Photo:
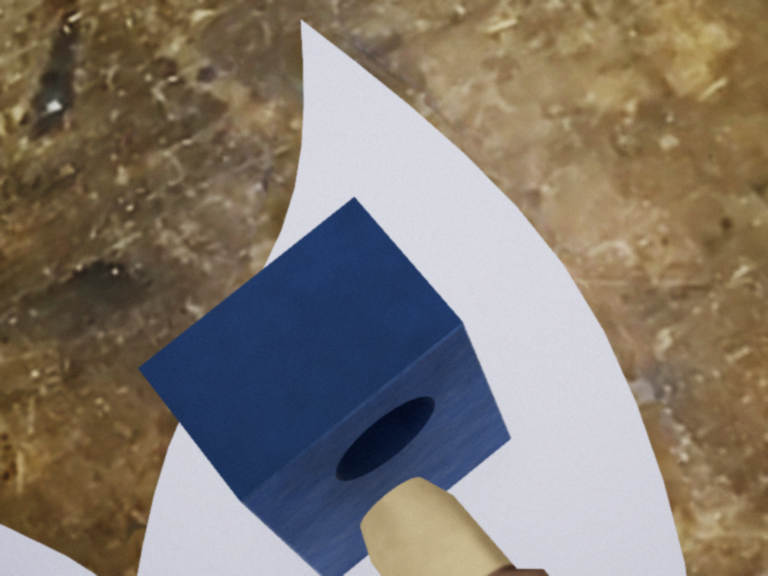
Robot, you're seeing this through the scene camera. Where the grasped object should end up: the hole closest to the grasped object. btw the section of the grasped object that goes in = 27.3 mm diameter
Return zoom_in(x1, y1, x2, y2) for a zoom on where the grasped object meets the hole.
zoom_in(240, 276, 540, 576)
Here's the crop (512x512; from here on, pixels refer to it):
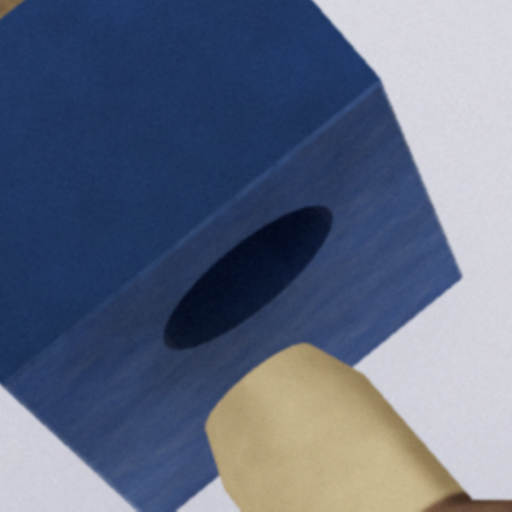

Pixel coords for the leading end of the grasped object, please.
(254, 382)

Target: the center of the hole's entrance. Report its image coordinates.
(248, 278)

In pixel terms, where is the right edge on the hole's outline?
(331, 210)

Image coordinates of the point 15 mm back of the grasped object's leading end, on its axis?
(324, 468)

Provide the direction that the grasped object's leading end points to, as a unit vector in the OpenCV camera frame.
[-0.61, -0.71, 0.35]

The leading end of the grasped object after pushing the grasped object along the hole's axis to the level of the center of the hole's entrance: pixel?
(207, 324)

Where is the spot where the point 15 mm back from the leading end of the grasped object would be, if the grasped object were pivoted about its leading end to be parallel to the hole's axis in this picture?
(323, 468)

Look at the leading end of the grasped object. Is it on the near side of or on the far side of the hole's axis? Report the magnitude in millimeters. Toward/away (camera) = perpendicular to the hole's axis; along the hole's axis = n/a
far side, 4.0 mm

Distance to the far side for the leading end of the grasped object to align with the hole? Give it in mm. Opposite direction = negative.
-4.0

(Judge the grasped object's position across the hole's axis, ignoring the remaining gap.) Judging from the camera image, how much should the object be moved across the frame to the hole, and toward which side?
8.2 mm toward the right

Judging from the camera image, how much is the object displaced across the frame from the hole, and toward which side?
8.2 mm toward the left
